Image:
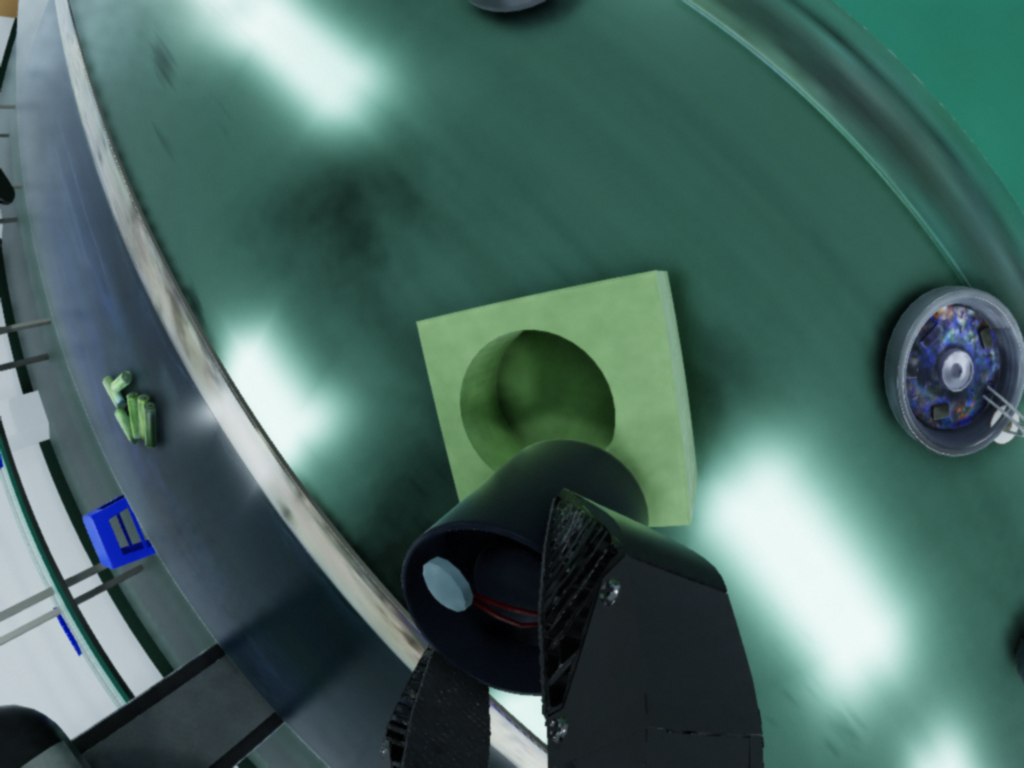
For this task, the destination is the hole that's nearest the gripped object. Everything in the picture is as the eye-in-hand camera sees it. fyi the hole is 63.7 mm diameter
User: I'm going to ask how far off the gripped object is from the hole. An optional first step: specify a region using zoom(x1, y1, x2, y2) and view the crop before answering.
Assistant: zoom(380, 130, 980, 730)
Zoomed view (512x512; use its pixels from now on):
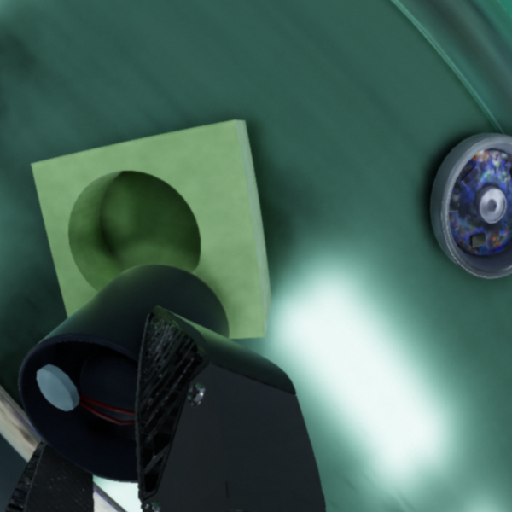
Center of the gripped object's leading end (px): (162, 325)
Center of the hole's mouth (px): (130, 241)
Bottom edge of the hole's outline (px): (129, 306)
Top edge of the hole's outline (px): (131, 170)
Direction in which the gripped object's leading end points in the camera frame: [0.40, -0.22, 0.89]
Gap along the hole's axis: 2.8 mm
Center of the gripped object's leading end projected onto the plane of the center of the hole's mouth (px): (164, 323)
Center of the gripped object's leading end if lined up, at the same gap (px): (128, 243)
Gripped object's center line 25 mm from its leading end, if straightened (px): (144, 352)
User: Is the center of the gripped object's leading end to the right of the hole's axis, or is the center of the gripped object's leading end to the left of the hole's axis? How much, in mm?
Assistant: 17.5 mm right
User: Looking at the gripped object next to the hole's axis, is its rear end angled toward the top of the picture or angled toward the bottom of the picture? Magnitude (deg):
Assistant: 0°
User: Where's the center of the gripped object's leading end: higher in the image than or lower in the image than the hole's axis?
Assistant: Lower
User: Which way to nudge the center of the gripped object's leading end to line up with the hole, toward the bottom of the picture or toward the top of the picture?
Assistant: Up
